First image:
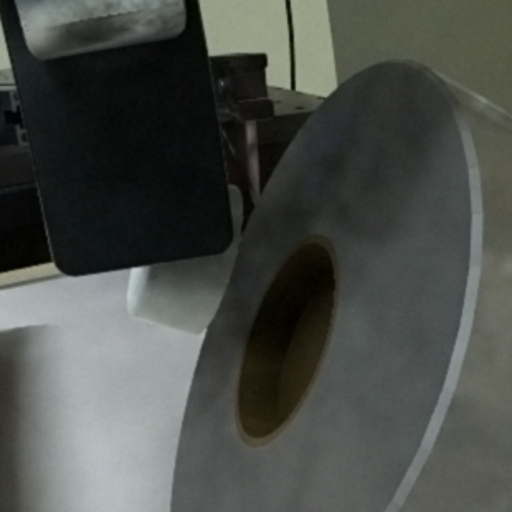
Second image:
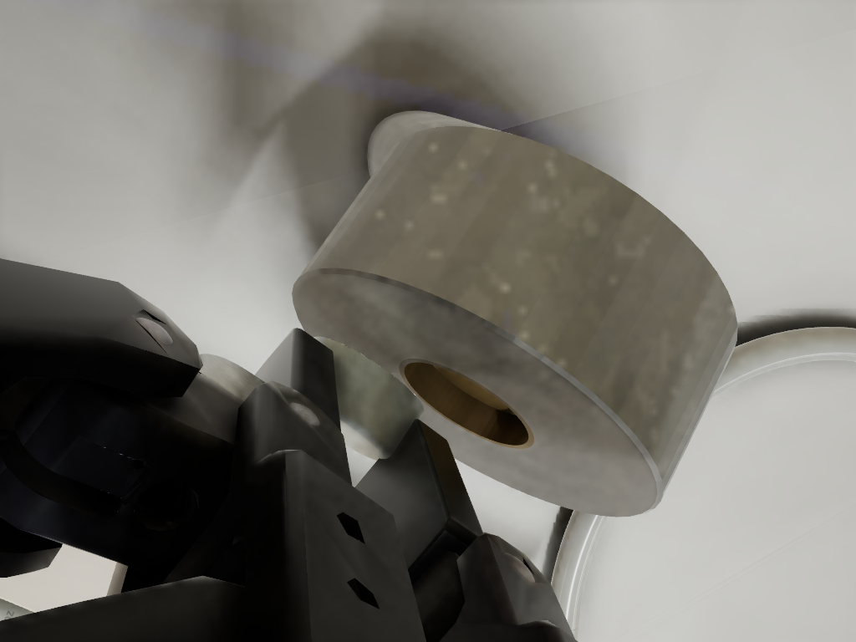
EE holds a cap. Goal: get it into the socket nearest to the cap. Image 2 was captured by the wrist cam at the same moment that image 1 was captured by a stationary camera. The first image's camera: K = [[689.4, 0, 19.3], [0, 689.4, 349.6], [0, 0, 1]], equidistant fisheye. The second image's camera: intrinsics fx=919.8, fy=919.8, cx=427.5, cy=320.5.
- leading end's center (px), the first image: (214, 260)
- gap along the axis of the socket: 7 mm
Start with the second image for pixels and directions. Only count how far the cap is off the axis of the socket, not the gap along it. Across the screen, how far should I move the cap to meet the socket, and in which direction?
16 mm to the right
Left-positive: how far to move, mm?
-16 mm
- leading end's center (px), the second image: (367, 376)
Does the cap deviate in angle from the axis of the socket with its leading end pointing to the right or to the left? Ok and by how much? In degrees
right, 1°
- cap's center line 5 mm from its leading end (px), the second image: (350, 401)
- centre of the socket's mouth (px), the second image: (465, 404)
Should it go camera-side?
No.
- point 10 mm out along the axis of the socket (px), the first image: (207, 312)
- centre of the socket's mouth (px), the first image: (282, 339)
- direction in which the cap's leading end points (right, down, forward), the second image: [0.53, -0.80, 0.30]
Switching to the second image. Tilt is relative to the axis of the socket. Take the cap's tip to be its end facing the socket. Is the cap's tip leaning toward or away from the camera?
It's leaning toward the camera.
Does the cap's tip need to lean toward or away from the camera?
It needs to lean away from the camera.
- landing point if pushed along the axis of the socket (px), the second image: (390, 341)
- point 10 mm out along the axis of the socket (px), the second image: (436, 453)
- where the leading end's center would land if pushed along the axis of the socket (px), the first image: (259, 277)
